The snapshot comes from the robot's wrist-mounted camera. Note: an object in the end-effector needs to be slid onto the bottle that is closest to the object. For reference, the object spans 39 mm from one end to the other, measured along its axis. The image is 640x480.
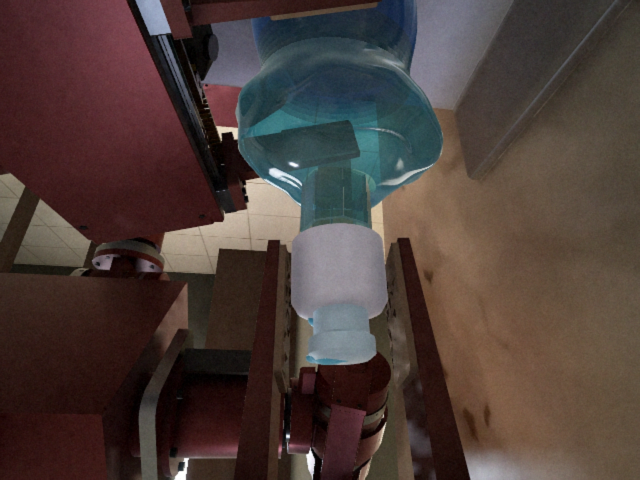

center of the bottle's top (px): [336, 234]
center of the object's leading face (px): [337, 246]
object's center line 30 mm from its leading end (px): [340, 333]
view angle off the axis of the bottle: 61°
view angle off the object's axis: 63°
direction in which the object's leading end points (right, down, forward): [-0.02, -0.89, 0.46]
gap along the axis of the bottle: 5 mm
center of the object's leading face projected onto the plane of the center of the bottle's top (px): [336, 232]
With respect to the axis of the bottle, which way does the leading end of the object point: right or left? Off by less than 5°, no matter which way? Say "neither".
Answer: neither
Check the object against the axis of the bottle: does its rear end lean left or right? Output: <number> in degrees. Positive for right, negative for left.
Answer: 1
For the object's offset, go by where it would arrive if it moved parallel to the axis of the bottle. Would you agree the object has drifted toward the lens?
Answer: Yes
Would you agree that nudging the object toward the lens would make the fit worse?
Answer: Yes
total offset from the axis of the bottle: 2 mm
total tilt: 1°
